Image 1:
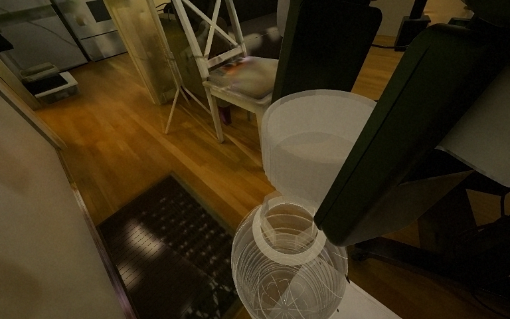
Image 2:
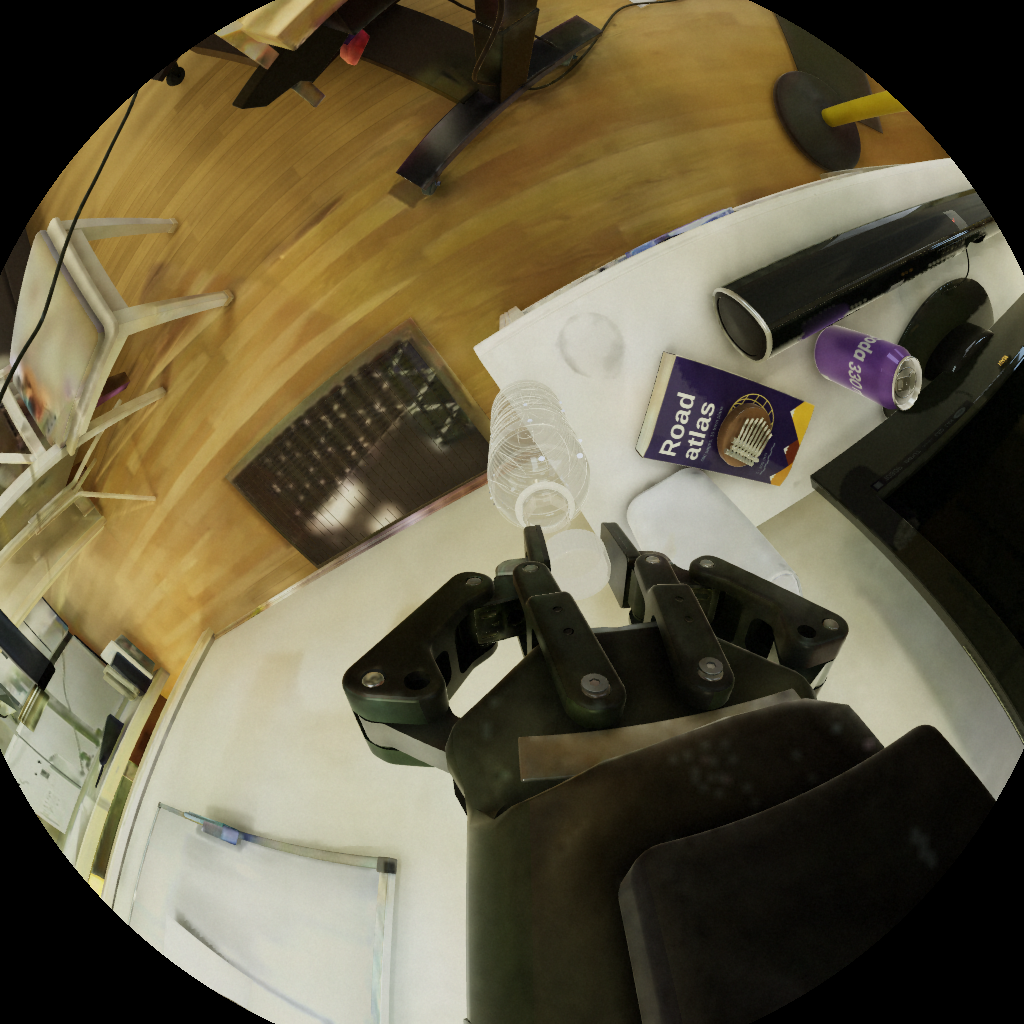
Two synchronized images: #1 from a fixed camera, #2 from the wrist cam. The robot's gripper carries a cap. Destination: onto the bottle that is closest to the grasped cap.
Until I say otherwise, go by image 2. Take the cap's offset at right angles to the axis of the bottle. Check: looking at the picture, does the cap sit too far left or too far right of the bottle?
Too far right
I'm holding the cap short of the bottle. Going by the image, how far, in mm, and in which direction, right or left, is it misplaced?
8.1 mm, right
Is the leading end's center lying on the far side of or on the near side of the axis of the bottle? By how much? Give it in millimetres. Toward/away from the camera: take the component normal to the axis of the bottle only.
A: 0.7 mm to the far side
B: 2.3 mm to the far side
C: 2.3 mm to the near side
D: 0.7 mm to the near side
C
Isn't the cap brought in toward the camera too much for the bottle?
Yes
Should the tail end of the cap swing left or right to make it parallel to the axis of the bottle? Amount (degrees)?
0°
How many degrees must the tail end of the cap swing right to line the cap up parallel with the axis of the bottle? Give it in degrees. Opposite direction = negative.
0
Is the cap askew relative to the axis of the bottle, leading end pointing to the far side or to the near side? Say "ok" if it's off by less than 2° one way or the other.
ok
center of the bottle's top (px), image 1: (289,210)
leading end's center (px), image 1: (318,161)
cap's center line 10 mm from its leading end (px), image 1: (323,130)
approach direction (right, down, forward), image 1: [0.09, 0.72, 0.69]
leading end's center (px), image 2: (572,556)
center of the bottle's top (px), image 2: (547,522)
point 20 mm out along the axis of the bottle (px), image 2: (552,546)
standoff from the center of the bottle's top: 32.5 mm
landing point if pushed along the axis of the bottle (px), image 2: (562,515)
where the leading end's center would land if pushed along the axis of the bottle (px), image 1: (307,223)
